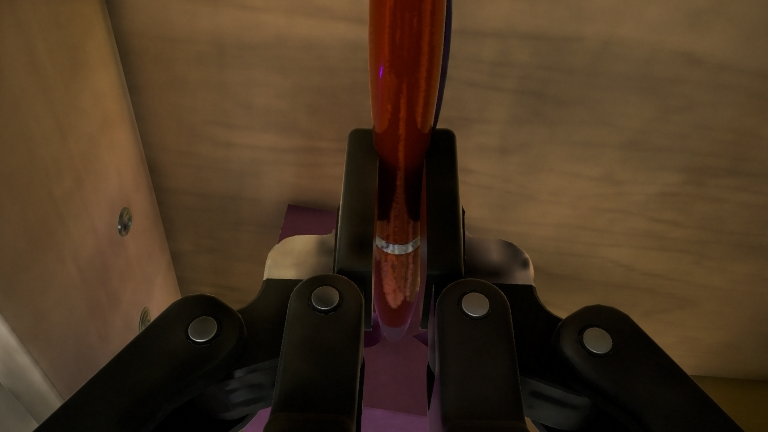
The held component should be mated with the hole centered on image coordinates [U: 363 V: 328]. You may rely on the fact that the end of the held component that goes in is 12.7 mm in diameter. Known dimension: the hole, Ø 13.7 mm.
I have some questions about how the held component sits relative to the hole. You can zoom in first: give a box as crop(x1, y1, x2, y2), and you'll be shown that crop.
crop(330, 260, 480, 410)
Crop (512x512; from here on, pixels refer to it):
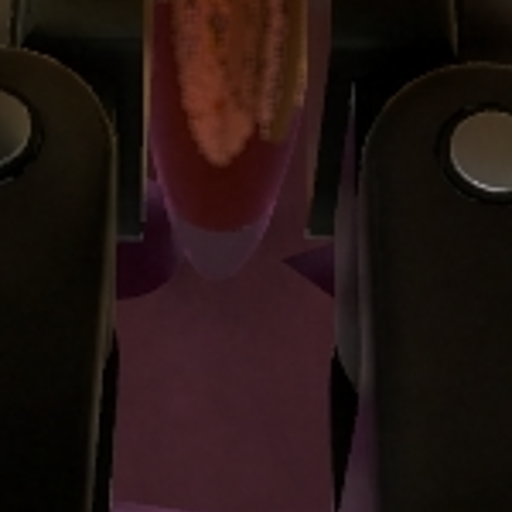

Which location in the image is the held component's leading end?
[216, 263]

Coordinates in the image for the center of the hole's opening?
[115, 233]

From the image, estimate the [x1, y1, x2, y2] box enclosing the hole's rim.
[42, 169, 187, 298]

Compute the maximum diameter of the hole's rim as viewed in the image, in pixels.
146 px

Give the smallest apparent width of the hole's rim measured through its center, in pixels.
128 px

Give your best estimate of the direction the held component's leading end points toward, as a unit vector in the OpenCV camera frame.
[-0.01, 0.62, 0.78]

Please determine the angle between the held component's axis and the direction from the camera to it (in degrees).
27°

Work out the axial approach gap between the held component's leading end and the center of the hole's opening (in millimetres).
5.0 mm

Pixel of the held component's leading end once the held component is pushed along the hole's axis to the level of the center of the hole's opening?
[209, 288]

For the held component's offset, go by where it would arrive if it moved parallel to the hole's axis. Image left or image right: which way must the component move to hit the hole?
Image left

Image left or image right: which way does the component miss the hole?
Image right

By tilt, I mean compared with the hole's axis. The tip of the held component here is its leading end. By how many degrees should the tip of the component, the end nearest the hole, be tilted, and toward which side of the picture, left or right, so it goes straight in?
6° to the left

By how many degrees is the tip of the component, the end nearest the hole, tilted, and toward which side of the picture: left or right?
6° to the right

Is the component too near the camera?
Yes

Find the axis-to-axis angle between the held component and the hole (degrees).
6°
